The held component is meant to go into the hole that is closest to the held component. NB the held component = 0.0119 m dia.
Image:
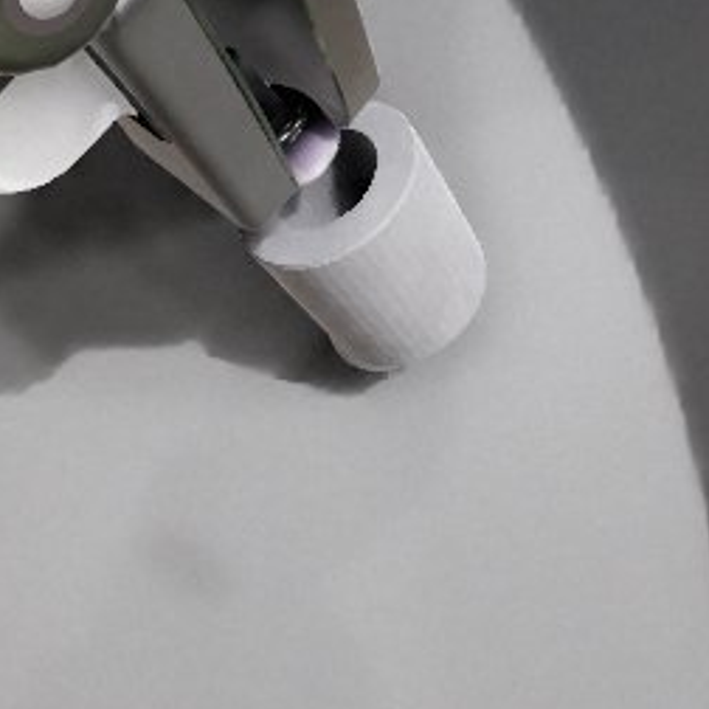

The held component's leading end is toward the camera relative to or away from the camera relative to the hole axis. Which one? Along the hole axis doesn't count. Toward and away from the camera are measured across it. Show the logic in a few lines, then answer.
Leading end at [303, 157], hole at [321, 177]
Gap along the axis ≈ 2.5 mm
Pushed straight in, it lands at [313, 170]
Its miss has a component of 10.3 px away from the camera
Scale that way ≈ 5.58 px/mm
Offset = 10.3 / 5.58 = 1.8 mm
Answer: away

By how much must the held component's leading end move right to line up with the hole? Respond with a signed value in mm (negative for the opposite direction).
0.3
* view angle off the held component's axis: 55 degrees
